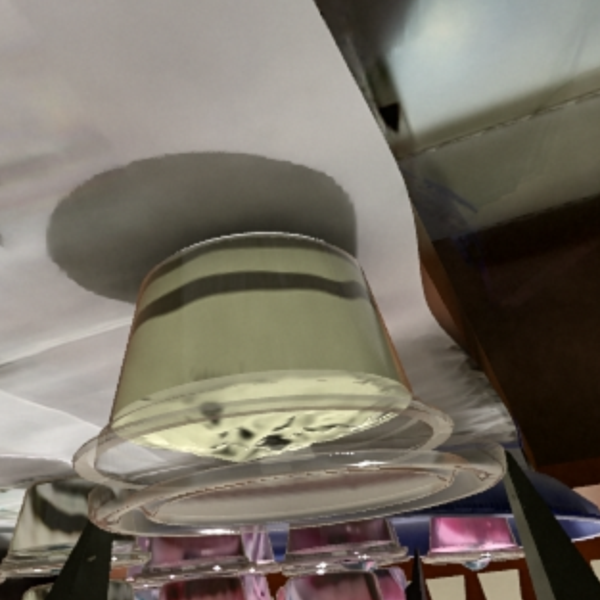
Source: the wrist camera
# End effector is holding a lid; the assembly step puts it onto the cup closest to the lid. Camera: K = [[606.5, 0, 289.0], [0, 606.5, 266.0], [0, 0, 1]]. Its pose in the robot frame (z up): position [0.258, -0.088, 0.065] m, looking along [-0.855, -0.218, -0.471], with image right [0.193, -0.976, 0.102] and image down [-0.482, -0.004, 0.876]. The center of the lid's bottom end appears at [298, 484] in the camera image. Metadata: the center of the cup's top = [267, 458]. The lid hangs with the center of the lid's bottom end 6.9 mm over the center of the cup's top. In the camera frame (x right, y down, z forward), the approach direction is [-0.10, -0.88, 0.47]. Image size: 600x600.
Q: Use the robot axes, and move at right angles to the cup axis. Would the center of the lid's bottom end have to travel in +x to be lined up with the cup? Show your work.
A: Move right ≈ -5.9 mm, along [0.20, -0.98, 0.00]
Move away from the camera ≈ 5.8 mm, along [-0.98, -0.20, 0.00]
x: -5.9 × 0.2 + 5.8 × -0.98 = -6.9 mm
Answer: no

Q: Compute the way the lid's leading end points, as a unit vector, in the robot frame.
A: [-0.01, 0.00, -1.00]

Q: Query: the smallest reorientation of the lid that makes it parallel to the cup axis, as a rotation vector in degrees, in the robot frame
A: [0, -1, 0]
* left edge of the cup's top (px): [79, 478]
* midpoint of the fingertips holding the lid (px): [297, 465]
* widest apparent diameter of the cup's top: 387 px
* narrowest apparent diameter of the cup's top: 77 px
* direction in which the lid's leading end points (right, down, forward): [-0.10, -0.87, 0.48]
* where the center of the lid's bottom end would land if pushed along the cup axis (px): [295, 449]
